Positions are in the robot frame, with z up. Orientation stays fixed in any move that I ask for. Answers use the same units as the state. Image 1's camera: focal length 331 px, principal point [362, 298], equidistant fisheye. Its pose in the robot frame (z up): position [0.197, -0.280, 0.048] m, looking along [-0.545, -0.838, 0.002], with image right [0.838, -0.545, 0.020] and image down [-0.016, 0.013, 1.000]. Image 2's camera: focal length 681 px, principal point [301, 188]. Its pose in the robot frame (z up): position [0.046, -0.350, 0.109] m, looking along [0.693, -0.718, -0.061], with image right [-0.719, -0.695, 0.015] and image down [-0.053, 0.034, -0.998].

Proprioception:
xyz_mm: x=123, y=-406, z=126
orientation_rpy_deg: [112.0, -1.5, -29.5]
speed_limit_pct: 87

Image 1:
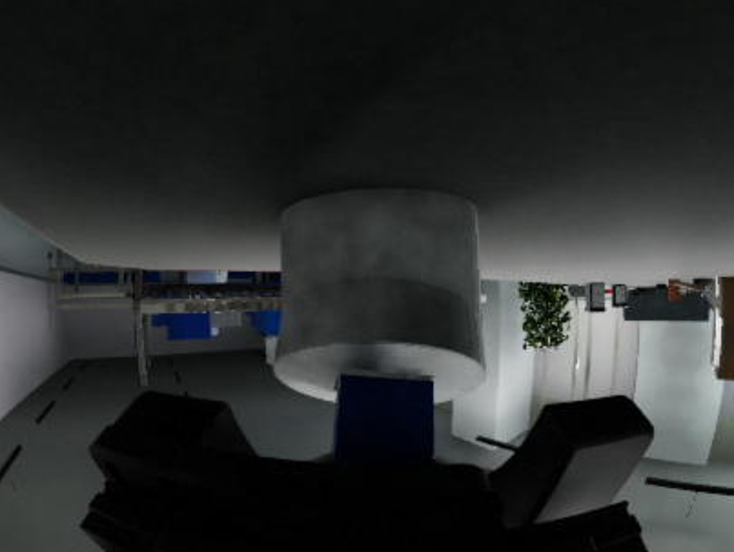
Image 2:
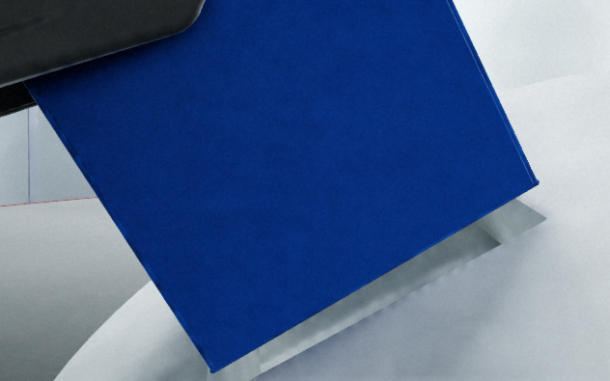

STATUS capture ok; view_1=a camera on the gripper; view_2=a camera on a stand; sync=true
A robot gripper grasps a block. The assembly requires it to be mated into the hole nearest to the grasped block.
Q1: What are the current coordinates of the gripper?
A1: x=123, y=-406, z=126
